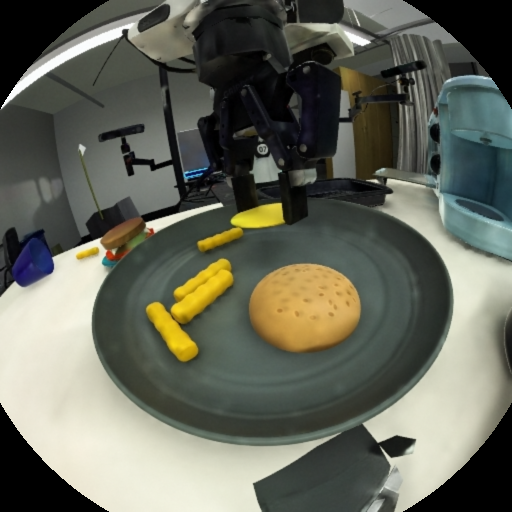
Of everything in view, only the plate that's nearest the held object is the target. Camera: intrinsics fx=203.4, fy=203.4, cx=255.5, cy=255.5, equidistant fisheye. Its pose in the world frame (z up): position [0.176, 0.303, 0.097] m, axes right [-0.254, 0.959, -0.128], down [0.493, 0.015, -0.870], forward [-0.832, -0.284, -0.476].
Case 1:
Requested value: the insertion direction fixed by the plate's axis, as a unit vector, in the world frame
[0.00, 0.00, -1.00]

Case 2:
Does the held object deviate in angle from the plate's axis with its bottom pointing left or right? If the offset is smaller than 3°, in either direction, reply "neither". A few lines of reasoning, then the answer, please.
Bottom at (270, 214)
10 mm back along its center line: (269, 203)
If it were straight, that would be at (269, 203)
The difference has a component of 0.1 px right
At about 1.22 px/mm, that's 0.1 / 1.22 = 0.1 mm
Its tail end leans asin(0.1 / 10) = 1° that way, so its bottom points left
Answer: neither

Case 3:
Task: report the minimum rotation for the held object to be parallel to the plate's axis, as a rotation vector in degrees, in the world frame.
[0, 2, 0]

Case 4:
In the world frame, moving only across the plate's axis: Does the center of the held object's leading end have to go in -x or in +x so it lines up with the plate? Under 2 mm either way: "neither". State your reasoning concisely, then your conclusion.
Move right ≈ -7.4 mm, along [-0.24, 0.97, 0.00]
Move away from the camera ≈ -29.7 mm, along [-0.97, -0.24, 0.00]
x: -7.4 × -0.24 + -29.7 × -0.97 = 30.6 mm
Answer: +x

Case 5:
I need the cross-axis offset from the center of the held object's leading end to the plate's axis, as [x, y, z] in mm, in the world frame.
[30.6, 0.0, 0.0]

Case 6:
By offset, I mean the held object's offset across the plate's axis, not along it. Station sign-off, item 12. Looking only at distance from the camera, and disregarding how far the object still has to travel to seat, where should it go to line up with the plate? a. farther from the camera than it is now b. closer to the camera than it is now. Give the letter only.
b

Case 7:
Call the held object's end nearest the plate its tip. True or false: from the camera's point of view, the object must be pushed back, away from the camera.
False

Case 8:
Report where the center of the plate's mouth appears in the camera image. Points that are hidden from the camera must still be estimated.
(263, 238)

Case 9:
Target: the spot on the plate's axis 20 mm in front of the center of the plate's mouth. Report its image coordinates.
(260, 211)

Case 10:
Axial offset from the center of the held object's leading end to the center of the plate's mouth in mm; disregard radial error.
7.9 mm

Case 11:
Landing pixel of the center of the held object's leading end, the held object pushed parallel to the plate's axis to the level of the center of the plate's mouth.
(271, 223)
